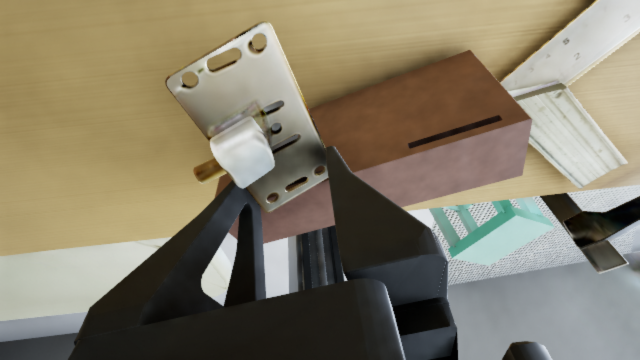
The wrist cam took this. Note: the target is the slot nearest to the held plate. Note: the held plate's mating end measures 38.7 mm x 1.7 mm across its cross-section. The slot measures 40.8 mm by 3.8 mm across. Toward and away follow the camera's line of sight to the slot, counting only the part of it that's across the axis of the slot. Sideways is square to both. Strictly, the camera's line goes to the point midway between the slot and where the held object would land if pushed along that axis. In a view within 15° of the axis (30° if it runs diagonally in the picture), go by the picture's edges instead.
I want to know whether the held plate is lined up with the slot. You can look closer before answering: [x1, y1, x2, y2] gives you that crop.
[90, 0, 390, 300]
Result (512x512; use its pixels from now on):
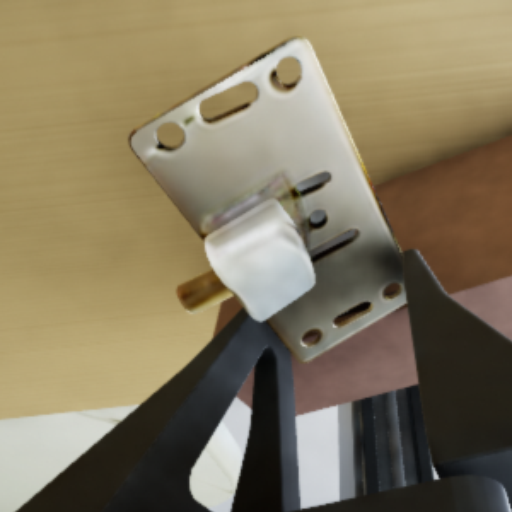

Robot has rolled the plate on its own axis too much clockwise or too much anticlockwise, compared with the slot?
anticlockwise

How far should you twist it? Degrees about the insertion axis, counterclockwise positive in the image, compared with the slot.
-22

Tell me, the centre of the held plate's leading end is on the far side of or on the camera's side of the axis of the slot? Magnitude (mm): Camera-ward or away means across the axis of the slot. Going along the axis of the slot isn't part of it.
Camera's side, 14.2 mm

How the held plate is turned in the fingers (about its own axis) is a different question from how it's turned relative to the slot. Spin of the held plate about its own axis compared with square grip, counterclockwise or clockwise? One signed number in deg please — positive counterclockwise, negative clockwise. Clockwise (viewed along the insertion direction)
20

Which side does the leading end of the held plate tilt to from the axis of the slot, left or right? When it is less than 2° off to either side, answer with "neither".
Left

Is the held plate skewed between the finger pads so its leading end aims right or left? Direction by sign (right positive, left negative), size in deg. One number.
1
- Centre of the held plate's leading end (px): (359,330)
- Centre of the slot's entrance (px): (348,310)
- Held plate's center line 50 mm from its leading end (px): (276,184)
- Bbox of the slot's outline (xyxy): [289, 285, 412, 333]
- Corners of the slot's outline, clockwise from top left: (290,323), (411,285), (412,295), (289,333)
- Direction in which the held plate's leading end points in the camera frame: [0.30, 0.65, 0.70]
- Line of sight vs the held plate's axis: 45°
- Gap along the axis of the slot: 4.1 mm
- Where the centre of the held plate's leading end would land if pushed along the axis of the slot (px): (365,339)
